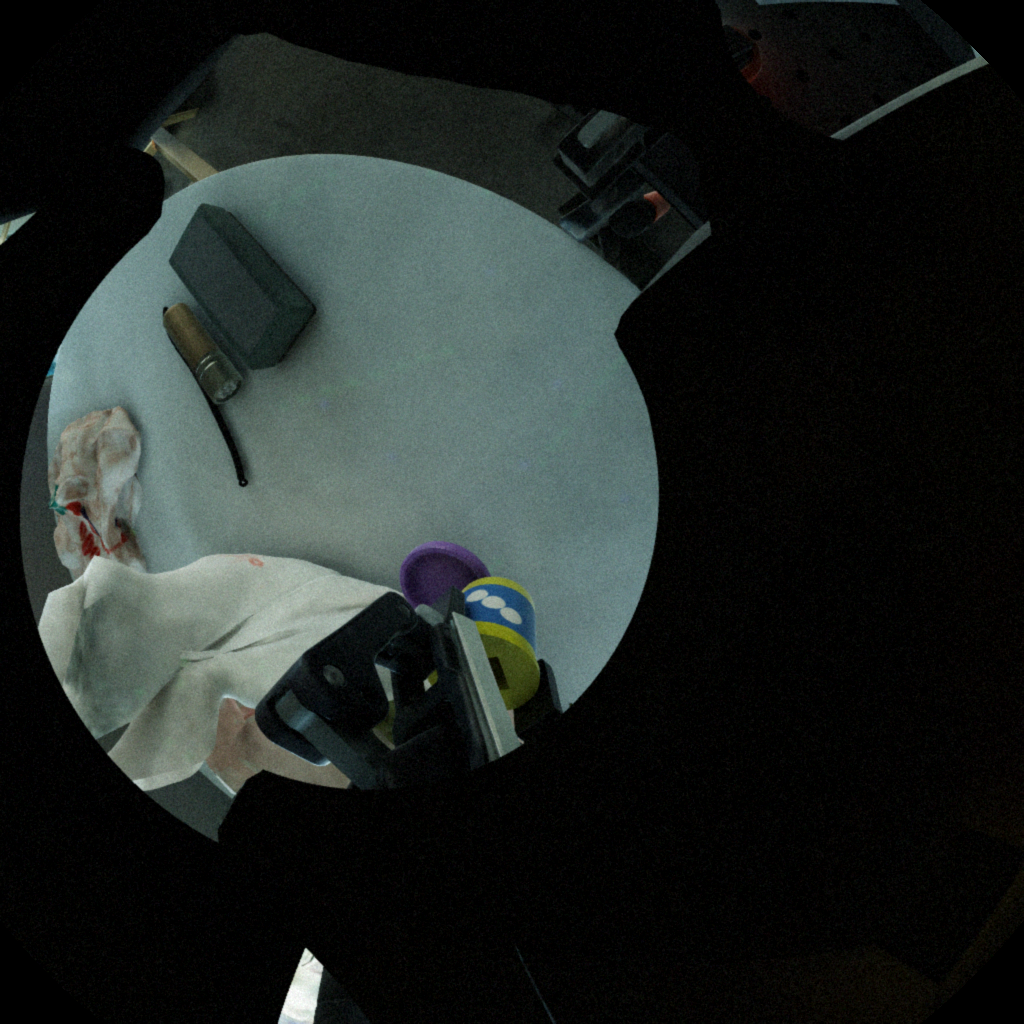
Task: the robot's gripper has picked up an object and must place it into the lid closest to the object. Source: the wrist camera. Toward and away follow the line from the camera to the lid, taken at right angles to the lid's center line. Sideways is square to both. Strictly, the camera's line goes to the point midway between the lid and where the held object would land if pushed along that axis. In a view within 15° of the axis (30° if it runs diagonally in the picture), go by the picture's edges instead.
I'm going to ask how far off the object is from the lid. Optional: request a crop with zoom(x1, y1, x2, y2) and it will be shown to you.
zoom(230, 440, 600, 810)
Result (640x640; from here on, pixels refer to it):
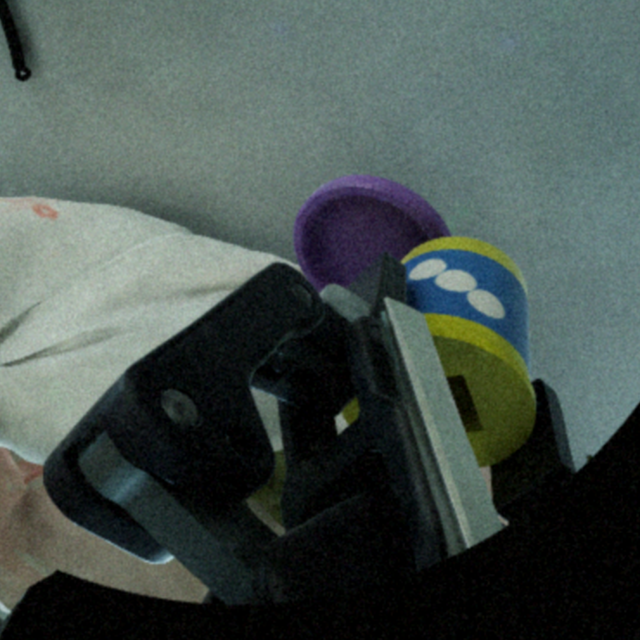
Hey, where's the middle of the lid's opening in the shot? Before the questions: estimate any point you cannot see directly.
[369, 259]
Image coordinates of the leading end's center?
[461, 289]
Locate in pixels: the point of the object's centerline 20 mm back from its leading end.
[452, 333]
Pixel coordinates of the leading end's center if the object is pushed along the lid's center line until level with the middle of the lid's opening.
[465, 279]
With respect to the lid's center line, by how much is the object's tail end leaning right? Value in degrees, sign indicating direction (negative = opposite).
8
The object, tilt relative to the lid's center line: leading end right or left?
left
